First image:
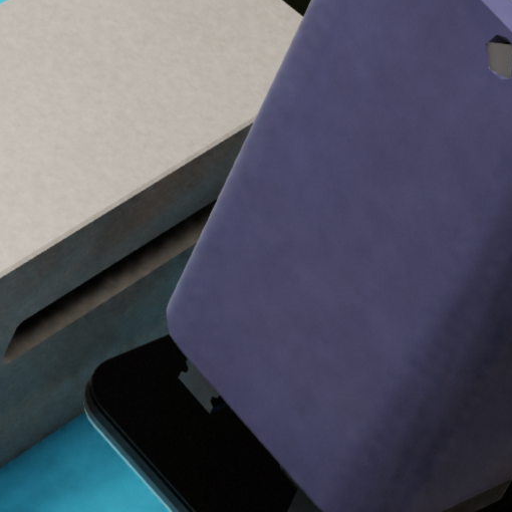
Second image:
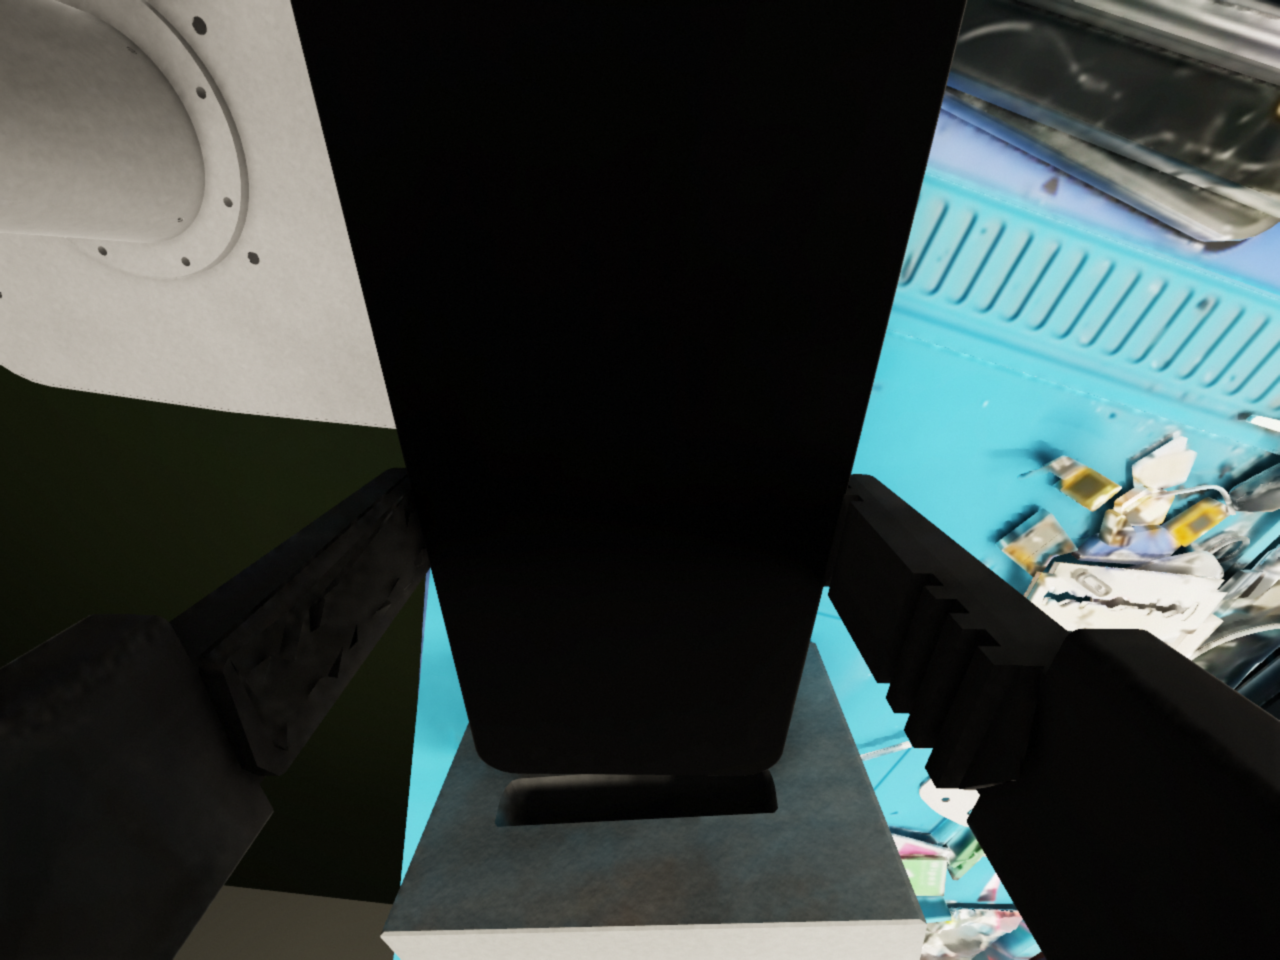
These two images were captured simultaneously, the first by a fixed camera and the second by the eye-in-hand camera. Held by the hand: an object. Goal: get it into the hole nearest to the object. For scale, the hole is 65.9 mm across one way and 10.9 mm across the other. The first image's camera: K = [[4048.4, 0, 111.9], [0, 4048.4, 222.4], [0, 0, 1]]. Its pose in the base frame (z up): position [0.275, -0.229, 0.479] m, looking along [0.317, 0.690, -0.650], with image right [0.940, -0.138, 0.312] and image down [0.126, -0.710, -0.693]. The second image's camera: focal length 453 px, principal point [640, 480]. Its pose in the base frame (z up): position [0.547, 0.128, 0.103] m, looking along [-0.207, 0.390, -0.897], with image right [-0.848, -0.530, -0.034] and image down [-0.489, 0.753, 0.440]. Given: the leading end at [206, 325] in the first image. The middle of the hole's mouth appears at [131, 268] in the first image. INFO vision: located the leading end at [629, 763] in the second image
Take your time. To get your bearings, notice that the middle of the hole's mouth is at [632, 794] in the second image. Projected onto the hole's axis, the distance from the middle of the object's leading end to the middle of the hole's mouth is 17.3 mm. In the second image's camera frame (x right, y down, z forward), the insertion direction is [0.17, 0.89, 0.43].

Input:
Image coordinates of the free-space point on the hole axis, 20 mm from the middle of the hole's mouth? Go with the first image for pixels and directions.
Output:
[220, 344]
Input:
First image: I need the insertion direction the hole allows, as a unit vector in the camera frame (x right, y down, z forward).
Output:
[-0.73, -0.61, 0.30]
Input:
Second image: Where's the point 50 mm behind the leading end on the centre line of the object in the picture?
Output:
[629, 574]
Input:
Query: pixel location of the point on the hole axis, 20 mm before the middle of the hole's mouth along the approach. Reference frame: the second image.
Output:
[615, 739]
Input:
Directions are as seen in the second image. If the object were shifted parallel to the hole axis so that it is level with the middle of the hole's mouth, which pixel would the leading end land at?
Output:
[643, 810]
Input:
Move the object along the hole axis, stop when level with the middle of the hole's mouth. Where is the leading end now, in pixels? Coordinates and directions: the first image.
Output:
[128, 260]
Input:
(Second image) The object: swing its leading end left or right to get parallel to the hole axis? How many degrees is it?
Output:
Right, 10 degrees
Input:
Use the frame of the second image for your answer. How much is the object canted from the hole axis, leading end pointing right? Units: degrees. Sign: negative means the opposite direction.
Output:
-10
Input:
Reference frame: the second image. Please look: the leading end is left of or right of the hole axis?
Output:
Right
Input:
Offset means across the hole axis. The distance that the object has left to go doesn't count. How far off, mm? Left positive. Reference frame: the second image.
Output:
-1 mm
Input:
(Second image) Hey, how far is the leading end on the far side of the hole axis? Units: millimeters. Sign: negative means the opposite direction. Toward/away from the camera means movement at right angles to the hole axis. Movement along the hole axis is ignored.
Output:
-4
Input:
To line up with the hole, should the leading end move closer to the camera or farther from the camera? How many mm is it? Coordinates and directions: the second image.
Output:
Farther, 4 mm
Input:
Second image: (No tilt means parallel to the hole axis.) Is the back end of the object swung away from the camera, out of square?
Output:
No
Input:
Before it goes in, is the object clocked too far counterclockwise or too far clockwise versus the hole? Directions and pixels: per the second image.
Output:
counterclockwise
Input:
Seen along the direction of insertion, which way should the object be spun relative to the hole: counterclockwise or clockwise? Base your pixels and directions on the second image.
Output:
It should be spun clockwise.
